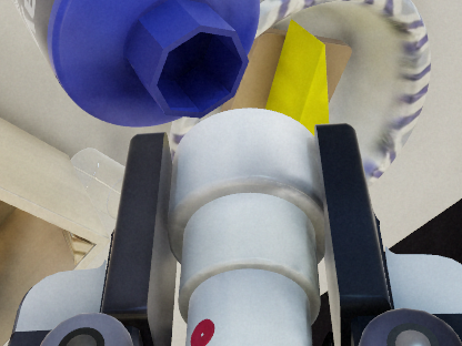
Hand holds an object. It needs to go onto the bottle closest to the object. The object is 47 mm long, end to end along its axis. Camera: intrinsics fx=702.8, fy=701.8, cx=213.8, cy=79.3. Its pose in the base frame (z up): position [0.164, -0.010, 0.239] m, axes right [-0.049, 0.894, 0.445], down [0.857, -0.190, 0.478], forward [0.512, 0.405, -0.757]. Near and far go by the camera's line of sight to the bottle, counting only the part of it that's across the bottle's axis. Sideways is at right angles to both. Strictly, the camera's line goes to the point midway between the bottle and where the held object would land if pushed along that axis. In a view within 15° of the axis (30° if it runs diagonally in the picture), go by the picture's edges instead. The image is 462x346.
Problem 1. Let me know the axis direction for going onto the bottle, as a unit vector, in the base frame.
[0.00, 0.00, -1.00]
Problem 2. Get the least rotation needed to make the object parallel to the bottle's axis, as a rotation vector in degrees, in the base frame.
[-27, -5, 0]
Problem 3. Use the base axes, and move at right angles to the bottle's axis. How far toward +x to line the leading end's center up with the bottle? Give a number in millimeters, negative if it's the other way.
-7
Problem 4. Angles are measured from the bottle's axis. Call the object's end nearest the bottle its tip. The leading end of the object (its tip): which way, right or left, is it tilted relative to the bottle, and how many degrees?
Right, 25°
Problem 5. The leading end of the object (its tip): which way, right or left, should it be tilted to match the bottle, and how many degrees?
Left, 25°
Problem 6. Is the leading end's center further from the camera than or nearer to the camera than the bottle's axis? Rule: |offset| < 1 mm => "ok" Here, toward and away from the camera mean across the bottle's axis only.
further
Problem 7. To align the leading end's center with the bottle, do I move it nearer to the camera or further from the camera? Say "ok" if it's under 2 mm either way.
nearer
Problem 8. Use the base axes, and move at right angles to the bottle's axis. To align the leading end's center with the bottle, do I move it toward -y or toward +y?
+y
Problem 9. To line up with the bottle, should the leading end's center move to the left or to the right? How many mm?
right, 5 mm
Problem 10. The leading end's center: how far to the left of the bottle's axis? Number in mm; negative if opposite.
+5
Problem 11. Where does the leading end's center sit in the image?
(248, 166)
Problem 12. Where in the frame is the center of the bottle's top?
(201, 73)
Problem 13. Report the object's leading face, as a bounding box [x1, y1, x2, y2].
[173, 106, 322, 219]
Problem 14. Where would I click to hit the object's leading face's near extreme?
(210, 114)
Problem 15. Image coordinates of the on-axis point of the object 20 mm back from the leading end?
(250, 251)
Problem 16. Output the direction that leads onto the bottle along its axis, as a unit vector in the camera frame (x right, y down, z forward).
[-0.44, -0.48, 0.76]
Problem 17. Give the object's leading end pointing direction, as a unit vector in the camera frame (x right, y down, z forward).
[0.02, -0.58, 0.82]
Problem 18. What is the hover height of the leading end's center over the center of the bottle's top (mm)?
23 mm
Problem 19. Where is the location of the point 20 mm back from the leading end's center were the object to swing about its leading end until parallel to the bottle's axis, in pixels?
(307, 237)
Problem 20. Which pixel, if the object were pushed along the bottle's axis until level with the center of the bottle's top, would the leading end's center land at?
(194, 102)
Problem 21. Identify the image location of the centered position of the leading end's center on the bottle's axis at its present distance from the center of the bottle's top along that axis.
(257, 135)
